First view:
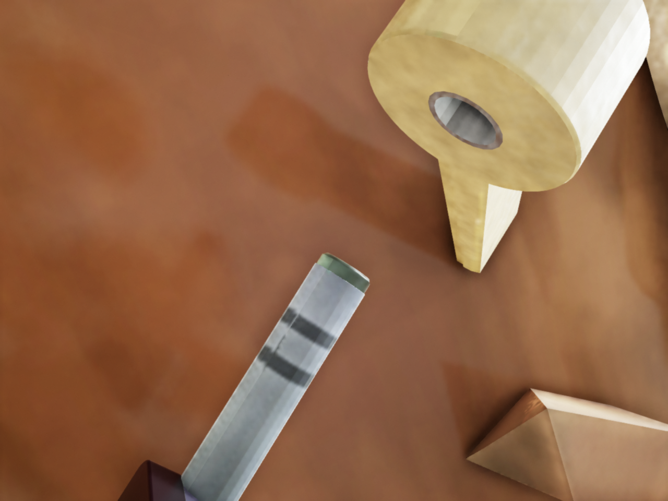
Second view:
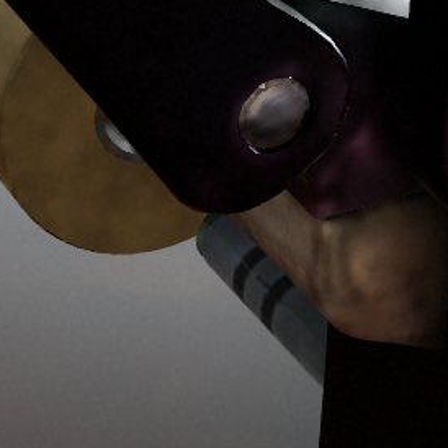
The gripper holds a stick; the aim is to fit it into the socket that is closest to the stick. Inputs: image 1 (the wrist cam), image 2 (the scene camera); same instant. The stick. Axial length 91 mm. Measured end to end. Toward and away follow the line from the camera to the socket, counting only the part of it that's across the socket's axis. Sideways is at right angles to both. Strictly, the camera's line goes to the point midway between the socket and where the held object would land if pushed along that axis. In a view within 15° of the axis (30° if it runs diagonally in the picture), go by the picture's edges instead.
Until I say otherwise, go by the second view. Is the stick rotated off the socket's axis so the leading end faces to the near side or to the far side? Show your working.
Leading end at (229,229)
10 mm back along its center line: (277,279)
If it were straight, that would be at (272,275)
The difference has a component of 7.0 px to the far side
At about 8.71 px/mm, that's 7.0 / 8.71 = 0.8 mm
Its tail end leans asin(0.8 / 10) = 5° that way, so its leading end points to the near side
So: near side
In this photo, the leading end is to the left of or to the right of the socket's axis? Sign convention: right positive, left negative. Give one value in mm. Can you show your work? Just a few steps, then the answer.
Leading end at (229,229), socket at (149,113)
Gap along the axis ≈ 26.5 mm
Pushed straight in, it lands at (129,122)
Its miss has a component of 21.0 px left
Scale that way ≈ 9.59 px/mm
Offset = 21.0 / 9.59 = 2.2 mm
So: -2.2
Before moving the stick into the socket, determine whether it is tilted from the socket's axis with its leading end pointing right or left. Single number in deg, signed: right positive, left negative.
0
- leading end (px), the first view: (348,265)
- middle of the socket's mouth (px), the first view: (464,121)
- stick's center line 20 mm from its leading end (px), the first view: (267,395)
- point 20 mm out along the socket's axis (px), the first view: (388,236)
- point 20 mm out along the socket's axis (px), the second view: (225,192)
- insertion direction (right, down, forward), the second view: [-0.36, -0.39, 0.85]
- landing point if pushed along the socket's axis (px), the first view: (450,111)
